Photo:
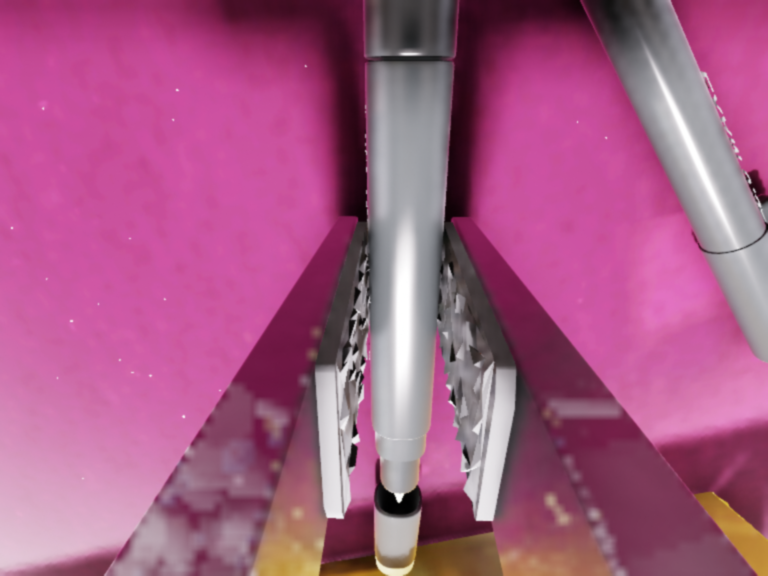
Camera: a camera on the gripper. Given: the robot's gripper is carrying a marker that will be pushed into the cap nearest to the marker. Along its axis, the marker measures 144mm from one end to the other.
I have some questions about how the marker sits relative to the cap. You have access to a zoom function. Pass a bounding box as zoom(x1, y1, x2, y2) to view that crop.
zoom(310, 396, 490, 576)
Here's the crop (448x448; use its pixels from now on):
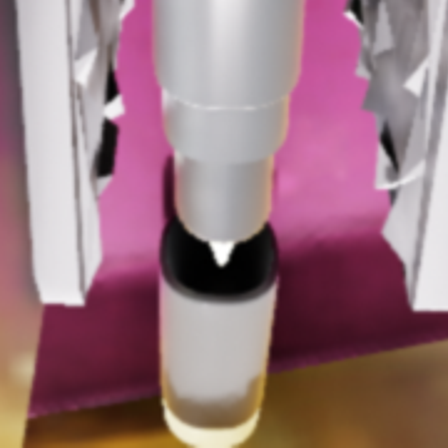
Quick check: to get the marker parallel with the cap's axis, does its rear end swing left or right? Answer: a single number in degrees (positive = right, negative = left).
1
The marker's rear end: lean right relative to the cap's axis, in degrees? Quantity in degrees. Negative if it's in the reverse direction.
-1
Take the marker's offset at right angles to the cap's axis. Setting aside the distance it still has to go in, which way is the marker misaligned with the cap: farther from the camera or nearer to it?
Nearer
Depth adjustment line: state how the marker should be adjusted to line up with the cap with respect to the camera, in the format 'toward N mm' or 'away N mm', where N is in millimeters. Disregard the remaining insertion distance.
away 2.3 mm
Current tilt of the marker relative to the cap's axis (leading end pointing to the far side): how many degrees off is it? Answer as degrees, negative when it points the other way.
1
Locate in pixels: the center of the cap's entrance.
[219, 247]
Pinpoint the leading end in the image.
[221, 260]
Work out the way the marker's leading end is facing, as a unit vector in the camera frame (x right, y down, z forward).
[0.00, 0.90, 0.44]
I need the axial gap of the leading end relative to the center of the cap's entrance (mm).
0.9
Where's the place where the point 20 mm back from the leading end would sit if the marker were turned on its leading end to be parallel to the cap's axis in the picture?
[229, 124]
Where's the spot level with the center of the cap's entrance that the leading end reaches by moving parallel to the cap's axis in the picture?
[221, 266]
